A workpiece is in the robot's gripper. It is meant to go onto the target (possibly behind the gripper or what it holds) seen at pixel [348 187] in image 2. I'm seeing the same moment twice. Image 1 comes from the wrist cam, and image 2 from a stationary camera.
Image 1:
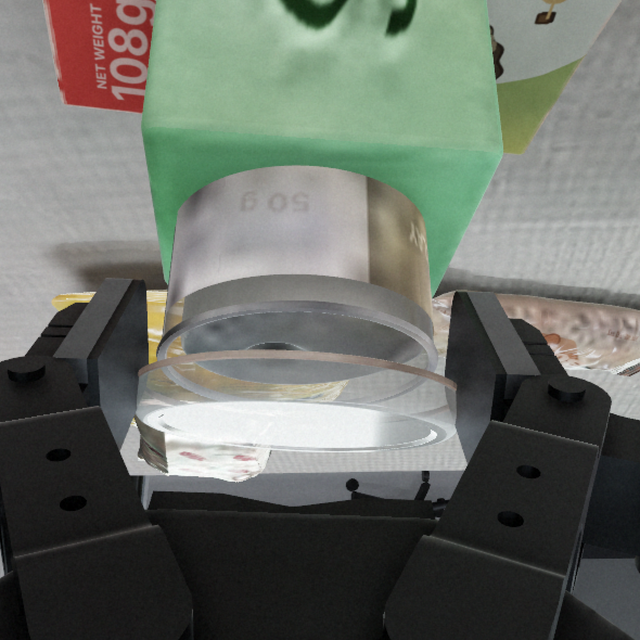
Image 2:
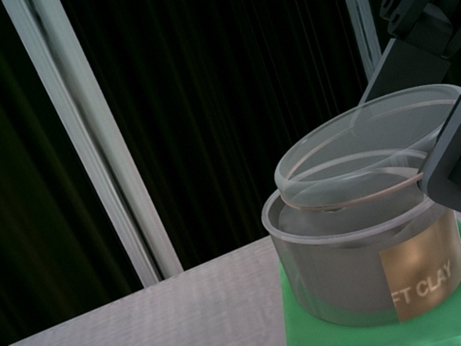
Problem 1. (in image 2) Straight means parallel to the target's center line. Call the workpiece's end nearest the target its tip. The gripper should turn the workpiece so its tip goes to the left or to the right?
So the tip goes to the left.

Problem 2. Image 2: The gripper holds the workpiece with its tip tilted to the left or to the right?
The tip is tilted to the right.

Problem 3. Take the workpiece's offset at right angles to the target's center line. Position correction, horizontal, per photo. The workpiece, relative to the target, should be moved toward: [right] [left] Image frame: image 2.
Left

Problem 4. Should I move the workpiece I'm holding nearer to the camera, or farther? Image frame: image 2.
I should move it nearer.
